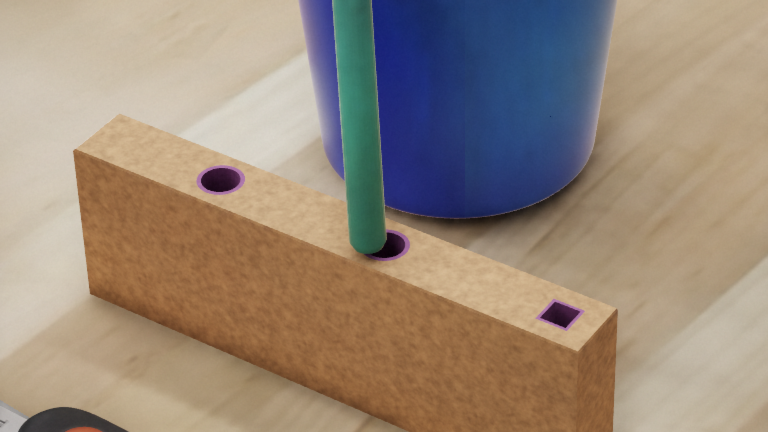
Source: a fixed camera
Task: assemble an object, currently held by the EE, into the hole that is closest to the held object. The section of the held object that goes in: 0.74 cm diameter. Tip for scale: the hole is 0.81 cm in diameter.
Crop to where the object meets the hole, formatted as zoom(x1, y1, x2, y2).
zoom(290, 150, 450, 310)
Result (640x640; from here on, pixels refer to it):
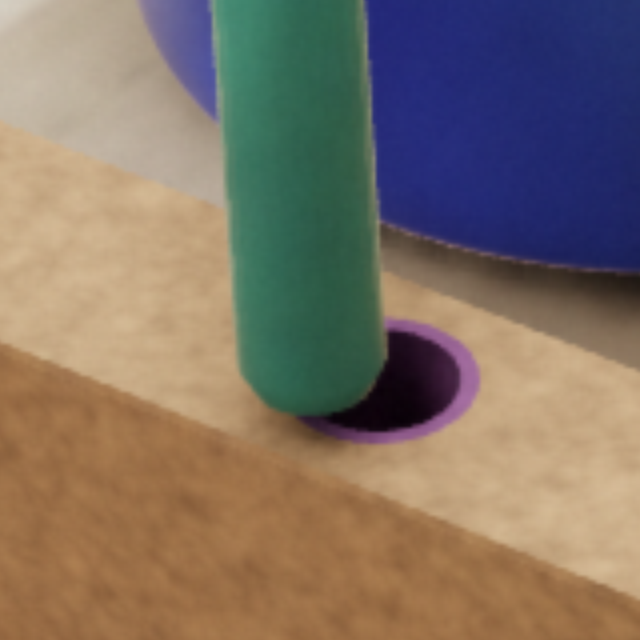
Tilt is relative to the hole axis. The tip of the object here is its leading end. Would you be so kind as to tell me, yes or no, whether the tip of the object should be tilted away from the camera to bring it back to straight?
Yes
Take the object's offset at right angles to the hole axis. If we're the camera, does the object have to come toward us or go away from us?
away from us
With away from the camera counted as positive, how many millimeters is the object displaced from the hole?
-1.8 mm
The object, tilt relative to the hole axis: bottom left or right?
right
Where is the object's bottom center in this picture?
[313, 389]
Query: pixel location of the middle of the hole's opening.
[379, 380]
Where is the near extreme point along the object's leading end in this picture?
[314, 423]
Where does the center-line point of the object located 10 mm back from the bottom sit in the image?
[301, 206]
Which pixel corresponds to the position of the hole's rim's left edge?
[296, 382]
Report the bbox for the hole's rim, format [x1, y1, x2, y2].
[297, 329, 460, 431]
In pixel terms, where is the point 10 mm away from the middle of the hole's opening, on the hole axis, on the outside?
[374, 219]
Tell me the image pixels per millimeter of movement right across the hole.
20.4
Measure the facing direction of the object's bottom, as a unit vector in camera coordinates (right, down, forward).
[0.06, 0.89, 0.45]
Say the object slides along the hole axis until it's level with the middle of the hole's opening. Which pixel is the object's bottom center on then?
[314, 404]
